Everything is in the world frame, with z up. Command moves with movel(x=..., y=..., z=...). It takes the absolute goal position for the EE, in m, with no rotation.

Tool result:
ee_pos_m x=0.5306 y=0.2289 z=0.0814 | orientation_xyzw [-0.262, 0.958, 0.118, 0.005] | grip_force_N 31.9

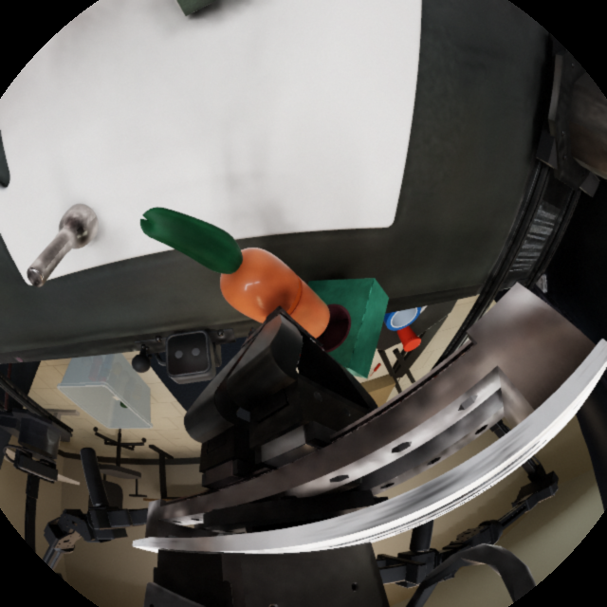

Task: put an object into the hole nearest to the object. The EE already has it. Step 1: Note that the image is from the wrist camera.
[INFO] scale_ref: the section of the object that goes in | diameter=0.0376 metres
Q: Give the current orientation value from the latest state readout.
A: [-0.262, 0.958, 0.118, 0.005]
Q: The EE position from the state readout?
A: x=0.5306 y=0.2289 z=0.0814
